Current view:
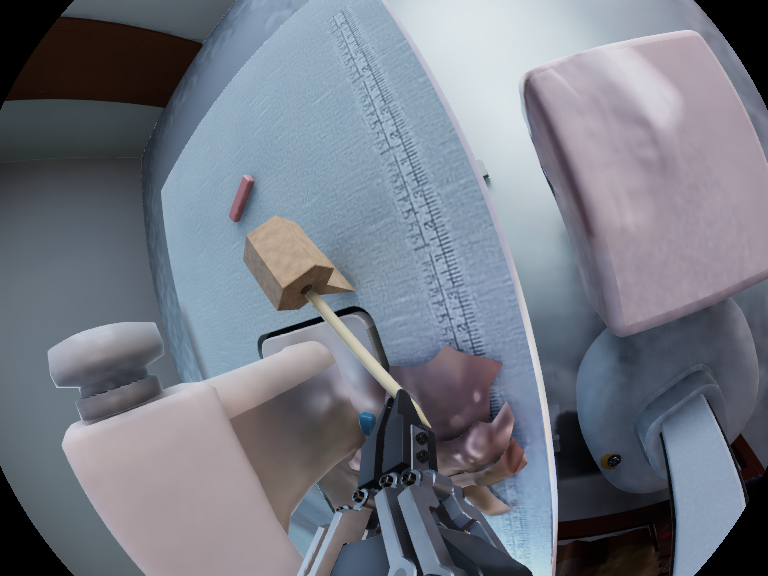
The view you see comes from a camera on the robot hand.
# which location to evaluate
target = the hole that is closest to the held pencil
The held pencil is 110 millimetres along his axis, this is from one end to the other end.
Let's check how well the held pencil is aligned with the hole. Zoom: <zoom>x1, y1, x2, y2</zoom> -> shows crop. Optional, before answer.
<zoom>260, 260, 360, 360</zoom>
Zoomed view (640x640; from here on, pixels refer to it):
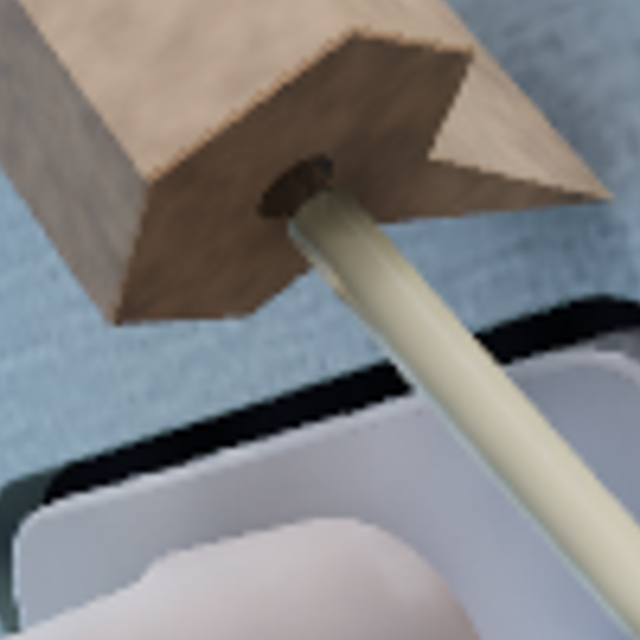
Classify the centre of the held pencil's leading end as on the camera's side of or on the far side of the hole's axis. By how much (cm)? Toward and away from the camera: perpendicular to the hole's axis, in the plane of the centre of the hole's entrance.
far side, 0.7 cm
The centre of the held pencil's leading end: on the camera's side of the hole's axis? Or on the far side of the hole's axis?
far side
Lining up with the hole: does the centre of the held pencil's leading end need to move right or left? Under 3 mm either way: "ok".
ok
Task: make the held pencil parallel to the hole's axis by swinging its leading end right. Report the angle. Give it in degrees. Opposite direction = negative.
+1.4
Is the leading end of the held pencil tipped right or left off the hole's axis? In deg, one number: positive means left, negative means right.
+1.4
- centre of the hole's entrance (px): (295,188)
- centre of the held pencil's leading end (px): (317,212)
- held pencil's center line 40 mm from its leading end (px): (577,517)
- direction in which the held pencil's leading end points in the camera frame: [-0.67, -0.70, 0.24]
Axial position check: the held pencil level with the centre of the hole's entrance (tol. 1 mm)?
yes
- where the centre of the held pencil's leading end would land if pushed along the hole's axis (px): (314,209)
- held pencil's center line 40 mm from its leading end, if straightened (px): (568,523)
